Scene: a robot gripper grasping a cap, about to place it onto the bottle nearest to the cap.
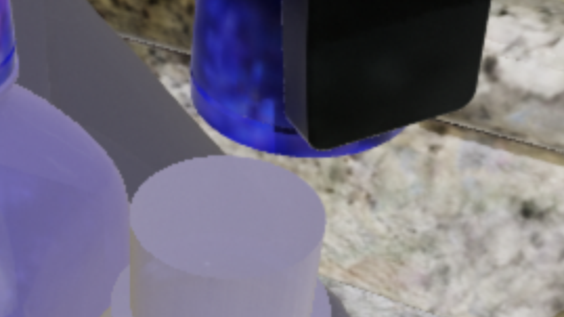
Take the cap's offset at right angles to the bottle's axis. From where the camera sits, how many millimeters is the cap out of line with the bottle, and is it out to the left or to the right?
8.1 mm, to the right
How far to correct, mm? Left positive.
8.1 mm
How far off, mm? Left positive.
-8.1 mm
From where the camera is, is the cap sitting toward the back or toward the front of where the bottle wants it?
back
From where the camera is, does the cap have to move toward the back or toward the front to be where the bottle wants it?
front
